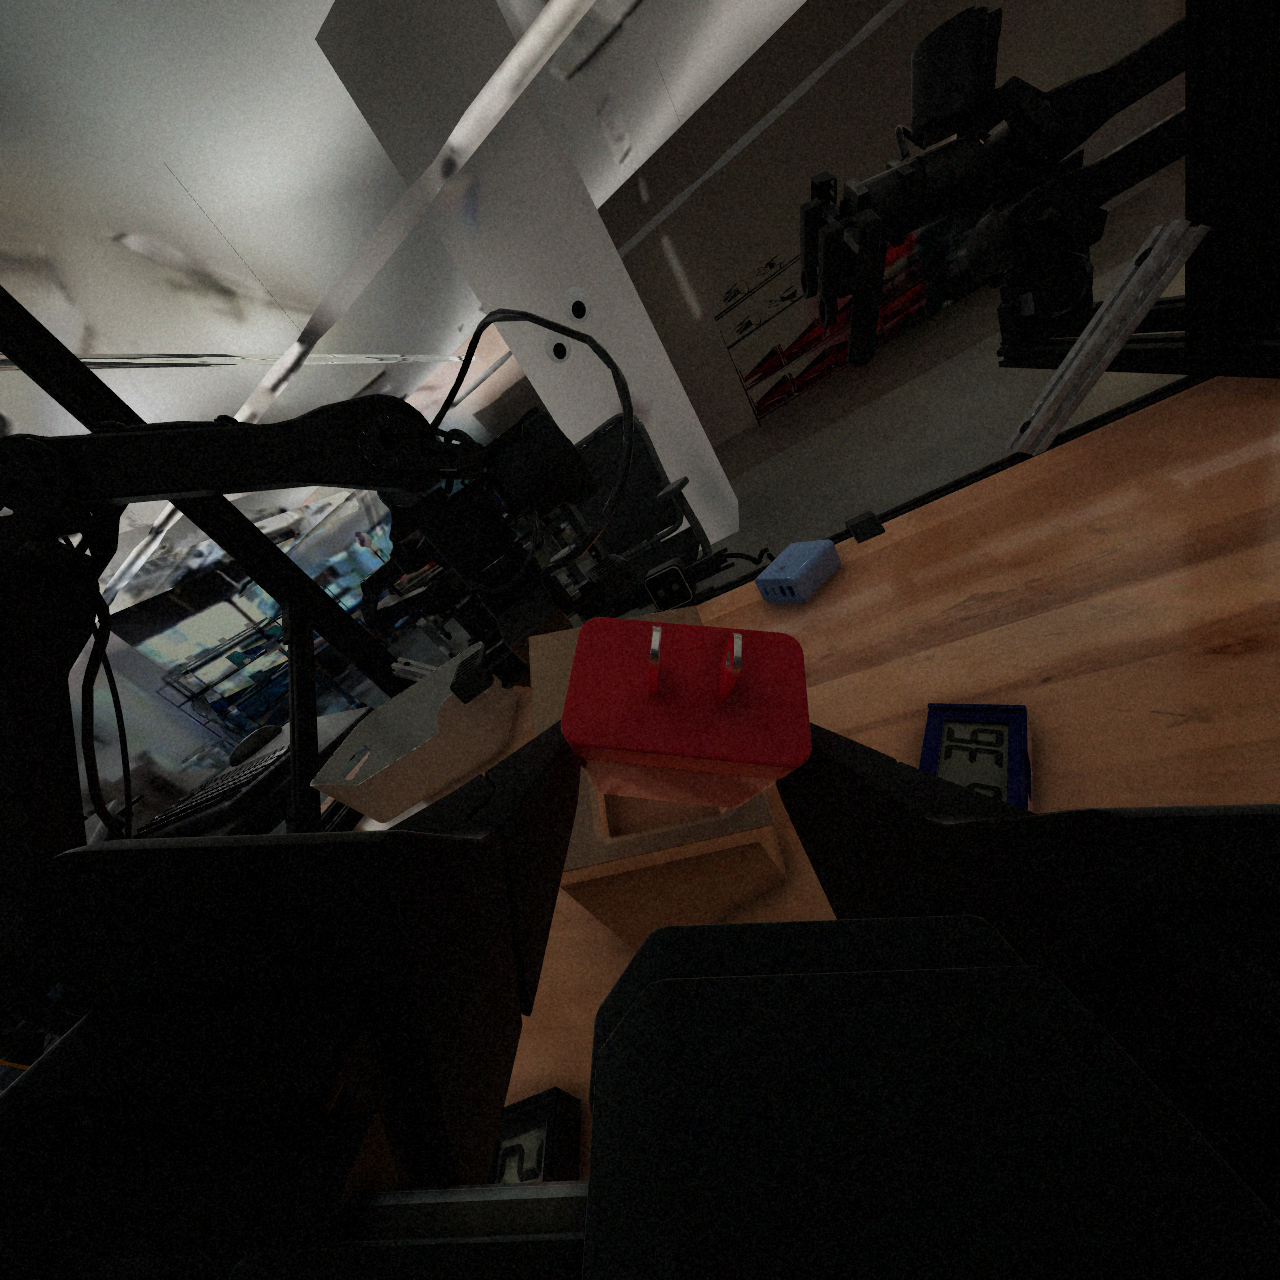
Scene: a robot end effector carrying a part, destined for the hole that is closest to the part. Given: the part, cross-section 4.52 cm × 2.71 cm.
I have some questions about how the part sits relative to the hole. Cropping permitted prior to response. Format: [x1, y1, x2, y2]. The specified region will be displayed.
[460, 540, 860, 940]
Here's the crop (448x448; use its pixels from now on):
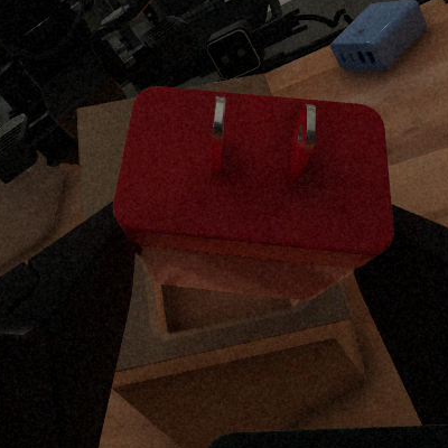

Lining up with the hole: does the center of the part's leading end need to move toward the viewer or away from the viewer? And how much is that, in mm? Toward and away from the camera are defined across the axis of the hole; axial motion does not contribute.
away, 0.9 mm

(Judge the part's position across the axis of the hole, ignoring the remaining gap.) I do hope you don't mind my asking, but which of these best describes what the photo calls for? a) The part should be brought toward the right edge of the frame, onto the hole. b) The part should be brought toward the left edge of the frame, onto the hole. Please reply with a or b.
b

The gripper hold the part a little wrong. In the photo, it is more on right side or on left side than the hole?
Right side

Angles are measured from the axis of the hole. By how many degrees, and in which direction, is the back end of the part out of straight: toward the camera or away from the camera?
6.5°, toward the camera

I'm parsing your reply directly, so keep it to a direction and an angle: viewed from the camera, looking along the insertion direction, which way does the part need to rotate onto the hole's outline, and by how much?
counterclockwise 17.3°

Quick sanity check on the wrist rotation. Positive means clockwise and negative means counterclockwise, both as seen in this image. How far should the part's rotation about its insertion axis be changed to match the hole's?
-17.3°

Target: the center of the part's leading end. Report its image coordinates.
[236, 240]

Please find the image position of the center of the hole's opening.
[223, 274]

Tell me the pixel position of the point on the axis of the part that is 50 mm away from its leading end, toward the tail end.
[251, 173]

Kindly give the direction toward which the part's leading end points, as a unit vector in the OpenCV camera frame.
[0.01, 0.48, 0.88]

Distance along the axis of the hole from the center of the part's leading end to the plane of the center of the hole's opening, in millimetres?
35.0 mm

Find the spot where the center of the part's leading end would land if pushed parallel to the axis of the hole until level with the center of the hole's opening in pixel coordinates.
[236, 277]

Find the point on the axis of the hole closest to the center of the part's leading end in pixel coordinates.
[220, 237]

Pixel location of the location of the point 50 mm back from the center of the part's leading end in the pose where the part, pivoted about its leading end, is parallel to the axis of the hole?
[235, 145]
